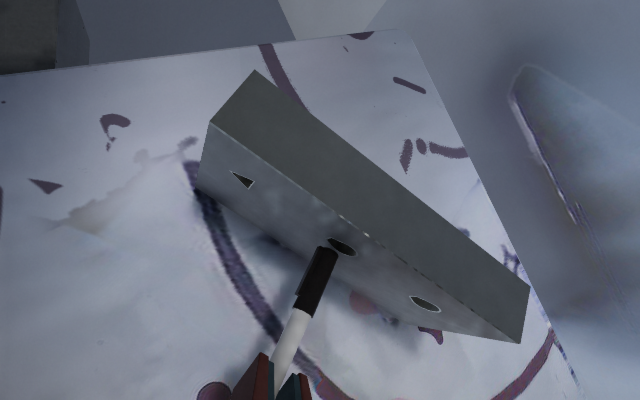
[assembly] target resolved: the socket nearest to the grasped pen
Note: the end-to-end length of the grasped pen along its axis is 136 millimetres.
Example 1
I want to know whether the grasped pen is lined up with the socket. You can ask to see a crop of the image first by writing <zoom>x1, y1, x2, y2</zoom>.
<zoom>270, 190, 410, 330</zoom>
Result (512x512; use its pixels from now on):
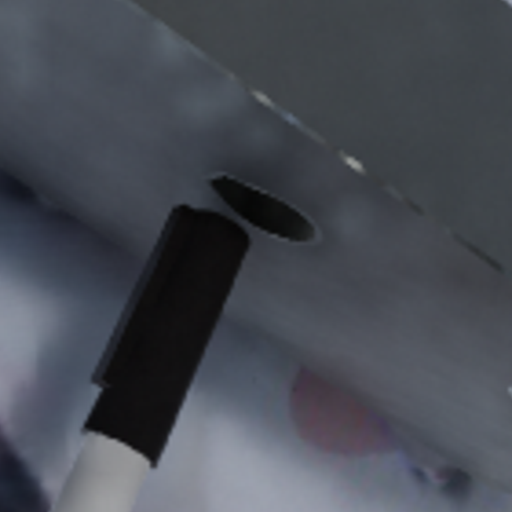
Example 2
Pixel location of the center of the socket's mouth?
(262, 210)
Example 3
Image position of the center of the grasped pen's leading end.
(215, 221)
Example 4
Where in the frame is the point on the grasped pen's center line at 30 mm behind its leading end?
(125, 416)
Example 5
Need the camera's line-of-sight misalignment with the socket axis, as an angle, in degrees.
71°
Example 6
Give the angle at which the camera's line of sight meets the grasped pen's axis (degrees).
68°
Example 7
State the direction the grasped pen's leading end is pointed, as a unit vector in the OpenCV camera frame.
[0.41, -0.77, 0.49]
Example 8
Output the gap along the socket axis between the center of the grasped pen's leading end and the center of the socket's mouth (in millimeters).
4 mm
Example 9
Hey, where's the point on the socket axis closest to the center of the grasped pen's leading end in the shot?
(250, 234)
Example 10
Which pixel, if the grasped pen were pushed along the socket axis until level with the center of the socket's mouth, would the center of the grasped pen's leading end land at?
(227, 197)
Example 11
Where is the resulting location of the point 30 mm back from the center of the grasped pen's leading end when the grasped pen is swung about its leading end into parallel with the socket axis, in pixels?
(116, 415)
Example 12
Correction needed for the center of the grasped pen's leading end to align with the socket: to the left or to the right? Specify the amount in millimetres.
Right, 5 mm
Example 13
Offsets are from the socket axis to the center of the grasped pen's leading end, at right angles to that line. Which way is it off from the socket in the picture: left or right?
Left
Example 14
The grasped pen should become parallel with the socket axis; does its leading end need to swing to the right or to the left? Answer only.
Right
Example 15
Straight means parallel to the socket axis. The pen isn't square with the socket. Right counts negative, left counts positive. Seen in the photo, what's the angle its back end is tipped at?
-2°
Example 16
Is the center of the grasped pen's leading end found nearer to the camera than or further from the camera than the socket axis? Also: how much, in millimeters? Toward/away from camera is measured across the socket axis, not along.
Further, 2 mm
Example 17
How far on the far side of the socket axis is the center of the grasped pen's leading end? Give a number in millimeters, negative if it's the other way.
2
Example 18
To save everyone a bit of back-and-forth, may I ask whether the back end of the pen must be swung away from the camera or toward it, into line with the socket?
Away
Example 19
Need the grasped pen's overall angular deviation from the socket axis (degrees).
5°
